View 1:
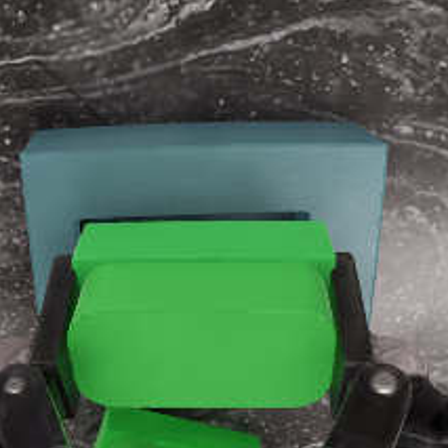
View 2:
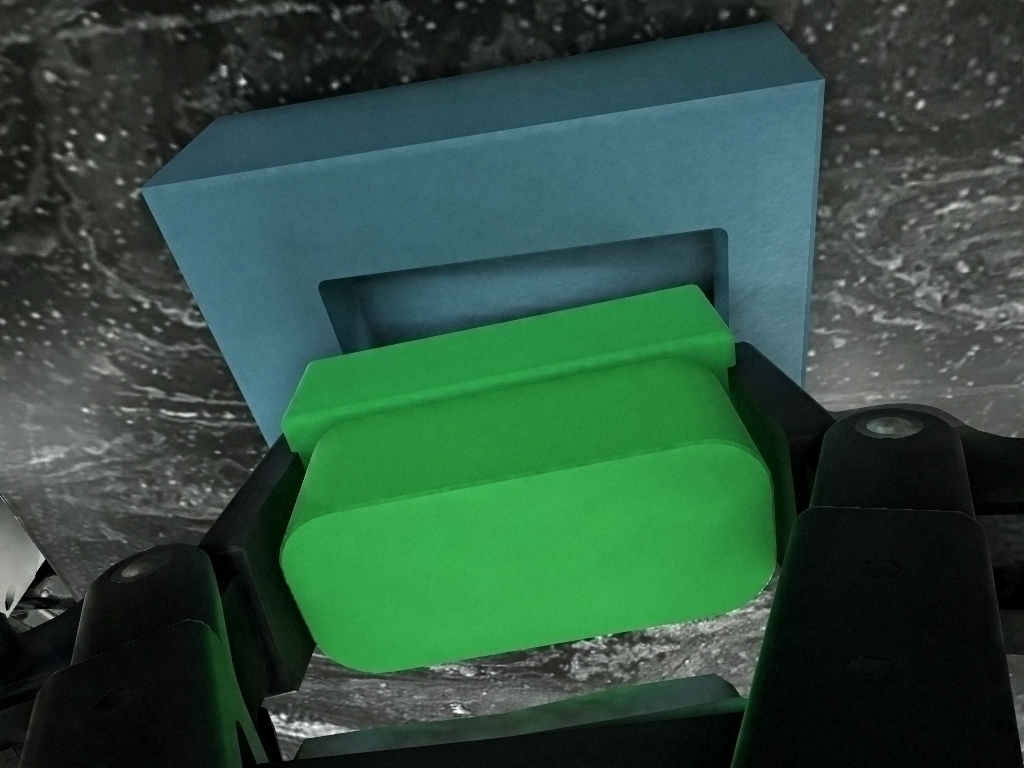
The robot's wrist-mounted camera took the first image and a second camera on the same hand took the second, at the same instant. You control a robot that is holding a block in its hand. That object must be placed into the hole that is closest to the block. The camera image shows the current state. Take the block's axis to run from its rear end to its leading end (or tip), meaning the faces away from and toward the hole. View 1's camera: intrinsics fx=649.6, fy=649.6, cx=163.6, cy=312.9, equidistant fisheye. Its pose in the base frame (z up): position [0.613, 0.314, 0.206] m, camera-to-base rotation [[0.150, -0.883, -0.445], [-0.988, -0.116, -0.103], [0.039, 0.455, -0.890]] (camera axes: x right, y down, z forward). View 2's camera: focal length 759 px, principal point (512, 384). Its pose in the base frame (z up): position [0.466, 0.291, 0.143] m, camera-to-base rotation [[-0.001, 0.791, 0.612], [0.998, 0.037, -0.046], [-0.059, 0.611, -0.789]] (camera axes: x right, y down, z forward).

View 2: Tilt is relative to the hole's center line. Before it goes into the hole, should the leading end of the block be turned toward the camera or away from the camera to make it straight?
toward
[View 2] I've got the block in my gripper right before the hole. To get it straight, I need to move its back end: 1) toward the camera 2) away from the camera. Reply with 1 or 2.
2
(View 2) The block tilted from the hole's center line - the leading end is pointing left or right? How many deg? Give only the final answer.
5° left
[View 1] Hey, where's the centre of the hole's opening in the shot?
(193, 272)
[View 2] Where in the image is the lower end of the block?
(518, 406)
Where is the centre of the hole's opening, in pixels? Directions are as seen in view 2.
(530, 344)
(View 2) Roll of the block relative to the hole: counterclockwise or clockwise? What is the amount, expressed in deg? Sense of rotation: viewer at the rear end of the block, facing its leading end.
1° counterclockwise
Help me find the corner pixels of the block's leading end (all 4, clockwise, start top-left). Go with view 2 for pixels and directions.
(304, 361), (699, 281), (714, 447), (362, 513)
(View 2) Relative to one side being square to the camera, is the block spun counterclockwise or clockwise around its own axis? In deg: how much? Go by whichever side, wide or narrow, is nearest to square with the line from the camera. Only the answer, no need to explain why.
7° counterclockwise
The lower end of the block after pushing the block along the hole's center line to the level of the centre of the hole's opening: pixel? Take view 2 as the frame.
(521, 367)
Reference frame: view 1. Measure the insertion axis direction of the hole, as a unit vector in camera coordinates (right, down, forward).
[-0.04, -0.45, 0.89]
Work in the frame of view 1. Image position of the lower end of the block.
(205, 272)
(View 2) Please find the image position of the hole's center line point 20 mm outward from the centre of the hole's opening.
(525, 419)
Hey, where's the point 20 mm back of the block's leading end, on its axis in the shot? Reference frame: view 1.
(203, 314)
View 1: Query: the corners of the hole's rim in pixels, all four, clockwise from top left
(72, 219), (310, 211), (303, 320), (82, 330)
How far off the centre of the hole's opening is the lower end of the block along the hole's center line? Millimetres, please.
11 mm
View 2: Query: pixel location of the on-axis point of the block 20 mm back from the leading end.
(524, 477)
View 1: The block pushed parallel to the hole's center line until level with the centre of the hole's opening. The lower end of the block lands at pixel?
(201, 257)
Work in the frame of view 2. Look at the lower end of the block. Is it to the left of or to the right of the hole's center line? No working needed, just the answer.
left
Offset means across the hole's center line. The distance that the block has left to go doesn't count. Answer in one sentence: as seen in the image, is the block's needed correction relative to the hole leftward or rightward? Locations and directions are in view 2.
Its needed correction is rightward.
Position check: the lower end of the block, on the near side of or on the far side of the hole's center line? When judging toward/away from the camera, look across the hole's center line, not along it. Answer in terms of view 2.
far side
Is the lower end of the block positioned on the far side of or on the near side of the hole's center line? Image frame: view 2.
far side
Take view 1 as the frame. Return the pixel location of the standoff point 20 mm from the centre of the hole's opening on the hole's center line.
(199, 302)
